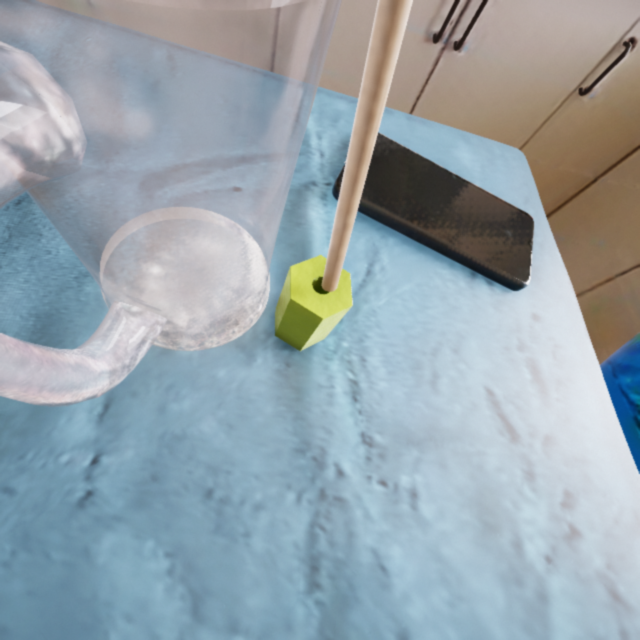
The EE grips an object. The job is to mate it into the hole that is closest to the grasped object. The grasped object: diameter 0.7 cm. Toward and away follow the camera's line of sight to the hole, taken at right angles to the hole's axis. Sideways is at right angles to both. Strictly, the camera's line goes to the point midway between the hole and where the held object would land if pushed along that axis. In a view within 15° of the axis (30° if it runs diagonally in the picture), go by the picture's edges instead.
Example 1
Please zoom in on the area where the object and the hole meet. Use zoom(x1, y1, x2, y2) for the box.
zoom(300, 250, 400, 350)
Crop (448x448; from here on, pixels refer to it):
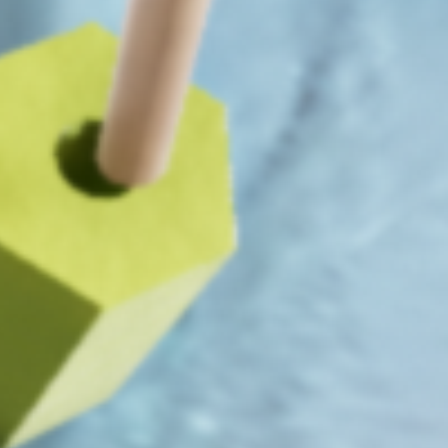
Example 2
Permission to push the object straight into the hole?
No. Swing the object's rear end 12° right and 4° toward the camera, pivoting on its bottom. Move the object 3 mm left and 3 mm away from the camera. Then guide it straight in.
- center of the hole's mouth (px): (98, 158)
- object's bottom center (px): (130, 162)
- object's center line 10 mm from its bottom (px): (146, 95)
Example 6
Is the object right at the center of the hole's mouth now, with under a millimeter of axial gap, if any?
no
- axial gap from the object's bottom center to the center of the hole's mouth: 7 mm
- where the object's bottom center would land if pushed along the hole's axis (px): (111, 194)
